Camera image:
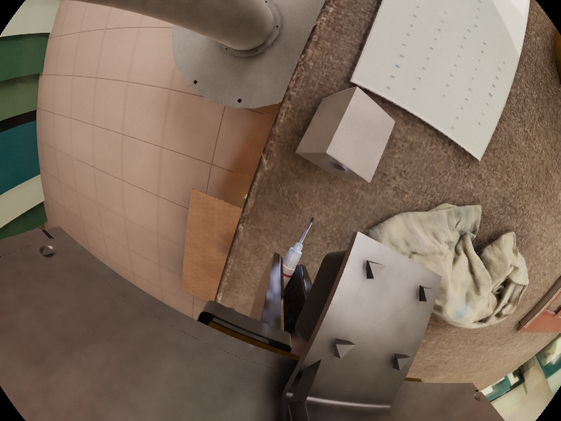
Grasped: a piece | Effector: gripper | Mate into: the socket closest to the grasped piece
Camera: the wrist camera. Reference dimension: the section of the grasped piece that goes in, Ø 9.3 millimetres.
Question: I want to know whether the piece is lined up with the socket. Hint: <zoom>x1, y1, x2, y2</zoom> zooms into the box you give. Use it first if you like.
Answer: <zoom>260, 140, 390, 270</zoom>
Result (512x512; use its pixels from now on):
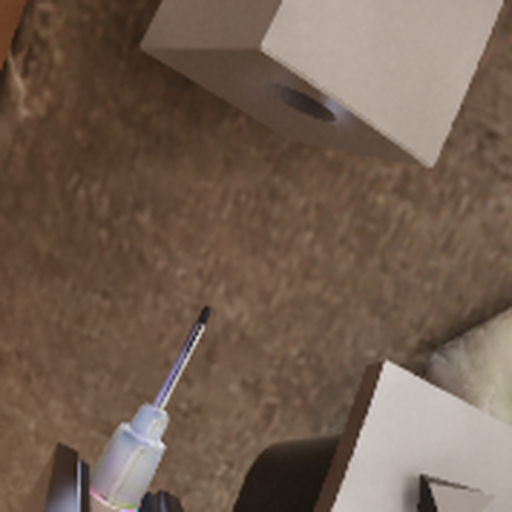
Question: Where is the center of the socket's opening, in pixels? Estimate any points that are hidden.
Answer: (299, 102)
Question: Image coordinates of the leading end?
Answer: (209, 305)
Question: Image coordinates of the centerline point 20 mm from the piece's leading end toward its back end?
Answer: (153, 414)
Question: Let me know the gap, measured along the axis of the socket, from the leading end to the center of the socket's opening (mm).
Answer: 34.5
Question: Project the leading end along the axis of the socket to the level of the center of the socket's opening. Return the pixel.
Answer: (301, 117)
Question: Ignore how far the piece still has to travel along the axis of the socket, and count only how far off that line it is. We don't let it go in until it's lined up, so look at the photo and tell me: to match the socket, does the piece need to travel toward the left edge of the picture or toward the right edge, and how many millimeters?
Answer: Toward the left edge, 1.3 mm
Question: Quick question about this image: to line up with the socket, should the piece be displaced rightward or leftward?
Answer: It should be displaced leftward.
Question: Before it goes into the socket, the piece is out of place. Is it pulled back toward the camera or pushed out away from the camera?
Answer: Pushed out
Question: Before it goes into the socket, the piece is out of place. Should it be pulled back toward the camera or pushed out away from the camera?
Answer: Pulled back
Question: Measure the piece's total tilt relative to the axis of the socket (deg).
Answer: 0
